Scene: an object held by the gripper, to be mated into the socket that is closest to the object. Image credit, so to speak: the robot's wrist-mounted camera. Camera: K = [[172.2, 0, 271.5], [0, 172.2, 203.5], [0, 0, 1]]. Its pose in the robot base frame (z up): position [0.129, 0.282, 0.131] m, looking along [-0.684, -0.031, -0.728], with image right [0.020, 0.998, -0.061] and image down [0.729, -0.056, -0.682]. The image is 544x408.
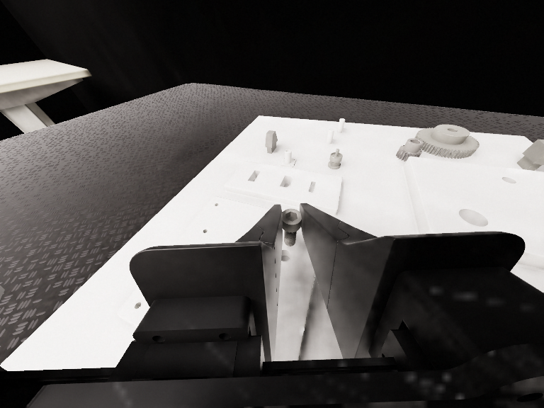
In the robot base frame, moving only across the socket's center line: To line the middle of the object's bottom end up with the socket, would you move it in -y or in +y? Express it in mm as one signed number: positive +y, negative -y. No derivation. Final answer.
-4
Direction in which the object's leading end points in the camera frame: [0.04, 0.69, 0.72]
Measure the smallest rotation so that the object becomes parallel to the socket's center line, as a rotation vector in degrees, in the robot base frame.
[1, 1, 0]
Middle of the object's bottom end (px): (289, 241)
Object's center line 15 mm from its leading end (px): (290, 229)
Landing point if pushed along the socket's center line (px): (289, 247)
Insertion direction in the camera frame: [0.06, 0.68, 0.73]
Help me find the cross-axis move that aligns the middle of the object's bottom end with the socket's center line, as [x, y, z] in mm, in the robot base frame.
[6.5, -4.3, 0.0]
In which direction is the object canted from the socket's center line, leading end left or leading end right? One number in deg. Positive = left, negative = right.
1
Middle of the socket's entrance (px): (284, 255)
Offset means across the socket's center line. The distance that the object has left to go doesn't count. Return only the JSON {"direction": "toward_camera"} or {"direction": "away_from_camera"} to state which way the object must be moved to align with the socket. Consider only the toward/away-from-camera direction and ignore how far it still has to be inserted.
{"direction": "toward_camera"}
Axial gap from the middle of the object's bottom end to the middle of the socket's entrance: 8 mm
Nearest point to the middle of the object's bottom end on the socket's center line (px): (284, 249)
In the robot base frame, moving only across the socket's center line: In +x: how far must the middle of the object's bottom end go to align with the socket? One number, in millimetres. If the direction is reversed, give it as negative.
6
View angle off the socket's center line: 26°
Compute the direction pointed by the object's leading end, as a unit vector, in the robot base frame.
[0.01, -0.02, -1.00]
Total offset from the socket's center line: 8 mm
